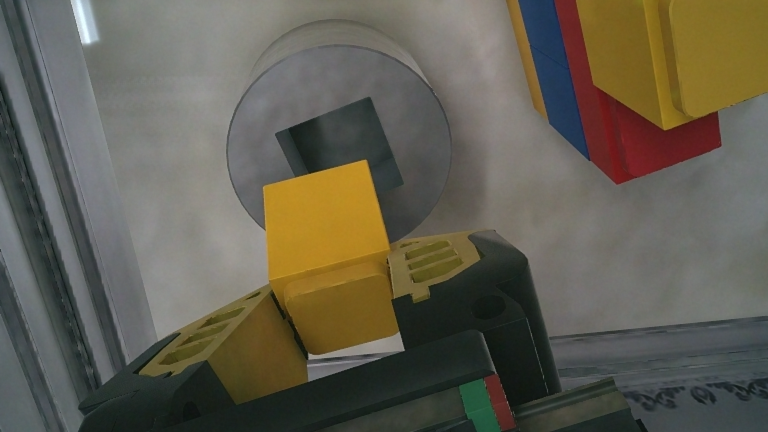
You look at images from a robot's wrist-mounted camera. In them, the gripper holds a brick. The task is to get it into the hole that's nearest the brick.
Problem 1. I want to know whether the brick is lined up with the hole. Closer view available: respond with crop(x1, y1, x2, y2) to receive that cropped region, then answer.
crop(170, 50, 510, 390)
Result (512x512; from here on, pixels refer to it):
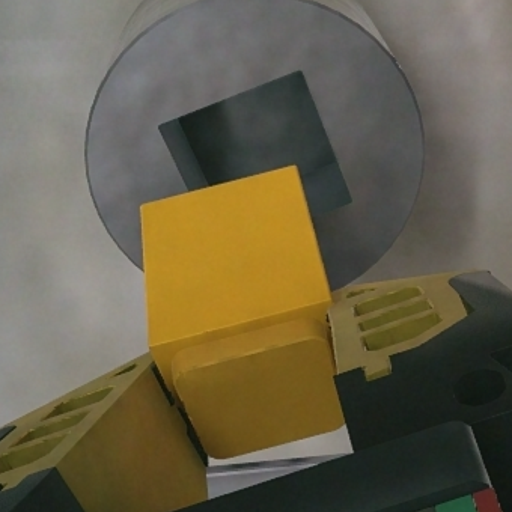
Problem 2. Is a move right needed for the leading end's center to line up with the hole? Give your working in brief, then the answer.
Leading end at [237, 242], hole at [257, 165]
Gap along the axis ≈ 13.1 mm
Pushed straight in, it lands at [236, 216]
Its miss has a component of 24.3 px left
Scale that way ≈ 4.6 px/mm
Offset = 24.3 / 4.6 = 5.3 mm
So: Yes
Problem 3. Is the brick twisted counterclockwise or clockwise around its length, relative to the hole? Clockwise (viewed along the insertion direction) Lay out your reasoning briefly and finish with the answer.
Across its leading end, its midline runs from [163, 261] to [311, 223]
Matched to the hole, that would run from [167, 268] to [308, 215]
So it's rolled about 8° clockwise
So: Clockwise
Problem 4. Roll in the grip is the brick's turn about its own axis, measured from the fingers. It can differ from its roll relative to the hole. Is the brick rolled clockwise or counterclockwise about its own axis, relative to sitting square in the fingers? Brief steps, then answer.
Across its leading end, its midline runs from [163, 261] to [311, 223]
Square in the fingers, that would run from [166, 267] to [309, 216]
So it's rolled about 7° clockwise
So: Clockwise
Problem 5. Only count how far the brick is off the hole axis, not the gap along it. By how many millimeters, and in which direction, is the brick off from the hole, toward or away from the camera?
11.8 mm away from the camera
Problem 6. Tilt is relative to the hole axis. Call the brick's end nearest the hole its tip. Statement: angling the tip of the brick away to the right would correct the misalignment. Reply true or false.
true
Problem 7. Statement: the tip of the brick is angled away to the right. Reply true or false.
false
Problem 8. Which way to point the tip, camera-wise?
Away from the camera.
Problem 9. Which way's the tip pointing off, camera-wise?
Toward the camera.
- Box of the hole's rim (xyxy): [156, 69, 353, 253]
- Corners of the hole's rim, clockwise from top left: [156, 125], [301, 69], [353, 202], [218, 253]
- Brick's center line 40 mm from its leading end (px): [262, 389]
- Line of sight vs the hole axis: 21°
